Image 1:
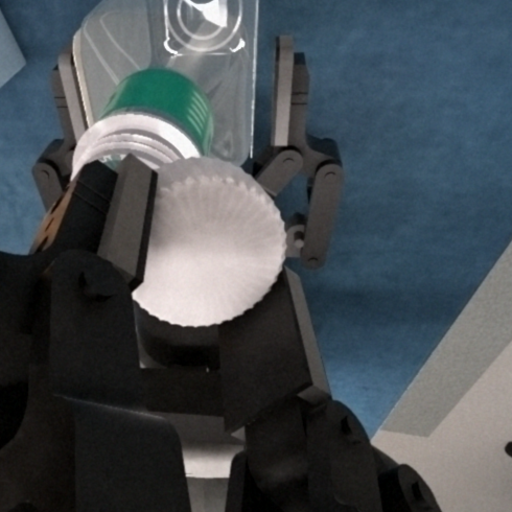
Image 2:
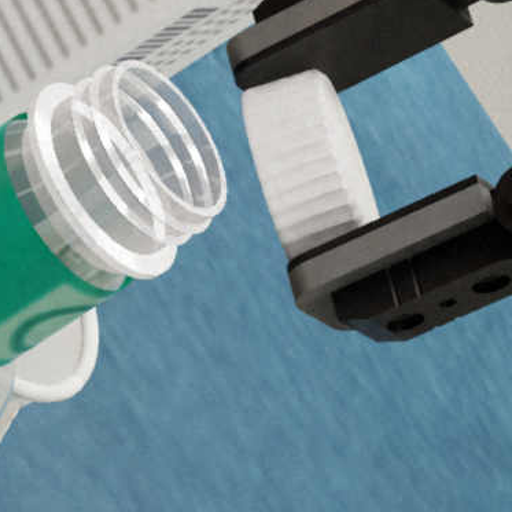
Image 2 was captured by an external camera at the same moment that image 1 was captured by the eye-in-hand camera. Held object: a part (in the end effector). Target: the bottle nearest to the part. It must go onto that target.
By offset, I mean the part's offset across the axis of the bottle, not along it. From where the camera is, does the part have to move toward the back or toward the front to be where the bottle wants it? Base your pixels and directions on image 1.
back

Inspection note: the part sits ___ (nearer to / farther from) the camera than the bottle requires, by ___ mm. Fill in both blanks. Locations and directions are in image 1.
Nearer to, 6 mm

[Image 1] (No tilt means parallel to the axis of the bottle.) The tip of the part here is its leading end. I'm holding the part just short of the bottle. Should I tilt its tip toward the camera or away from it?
Toward the camera.

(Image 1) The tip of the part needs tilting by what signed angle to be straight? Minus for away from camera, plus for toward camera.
+17.4°

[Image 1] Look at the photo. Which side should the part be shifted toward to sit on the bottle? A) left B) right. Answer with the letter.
A

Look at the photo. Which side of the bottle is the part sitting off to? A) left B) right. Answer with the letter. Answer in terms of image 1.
B

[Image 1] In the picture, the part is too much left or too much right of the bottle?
Too much right

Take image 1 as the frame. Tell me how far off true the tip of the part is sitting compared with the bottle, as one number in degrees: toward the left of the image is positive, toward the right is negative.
12.0°

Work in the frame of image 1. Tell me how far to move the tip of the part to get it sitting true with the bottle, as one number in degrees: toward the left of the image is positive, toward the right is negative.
-12.0°

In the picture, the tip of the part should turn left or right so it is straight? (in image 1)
right
